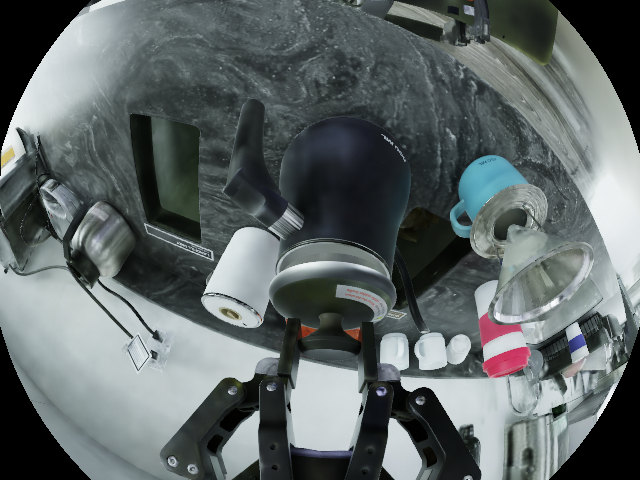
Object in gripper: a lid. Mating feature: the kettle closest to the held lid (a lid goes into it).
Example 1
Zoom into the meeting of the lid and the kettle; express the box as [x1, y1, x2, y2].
[240, 170, 450, 380]
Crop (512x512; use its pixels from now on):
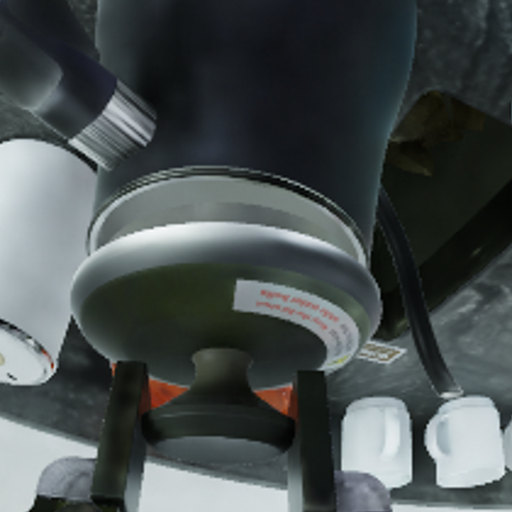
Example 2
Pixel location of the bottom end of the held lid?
(226, 280)
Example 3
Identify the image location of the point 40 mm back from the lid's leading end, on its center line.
(219, 422)
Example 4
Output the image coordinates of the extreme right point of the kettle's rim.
(356, 290)
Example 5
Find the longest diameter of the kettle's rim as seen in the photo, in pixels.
266 px
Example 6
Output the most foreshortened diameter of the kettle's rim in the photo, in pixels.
157 px
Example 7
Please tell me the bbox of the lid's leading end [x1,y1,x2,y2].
[101, 201, 353, 334]
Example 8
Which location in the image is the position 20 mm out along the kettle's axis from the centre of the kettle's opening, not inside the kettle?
(217, 337)
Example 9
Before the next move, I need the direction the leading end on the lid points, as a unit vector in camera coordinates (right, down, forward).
[0.07, -0.74, 0.67]
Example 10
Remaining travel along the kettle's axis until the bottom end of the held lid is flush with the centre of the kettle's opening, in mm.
4.1 mm
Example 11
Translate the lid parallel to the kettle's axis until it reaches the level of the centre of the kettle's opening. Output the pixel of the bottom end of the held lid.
(228, 268)
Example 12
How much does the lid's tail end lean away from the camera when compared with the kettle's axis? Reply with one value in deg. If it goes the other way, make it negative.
4
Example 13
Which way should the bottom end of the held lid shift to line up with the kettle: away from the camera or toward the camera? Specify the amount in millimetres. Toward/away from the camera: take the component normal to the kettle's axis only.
away, 3.7 mm
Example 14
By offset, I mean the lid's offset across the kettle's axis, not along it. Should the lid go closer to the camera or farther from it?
Farther
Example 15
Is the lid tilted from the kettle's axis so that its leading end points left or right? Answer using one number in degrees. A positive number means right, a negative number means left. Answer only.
-4
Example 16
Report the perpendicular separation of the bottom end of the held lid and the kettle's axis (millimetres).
3.7 mm
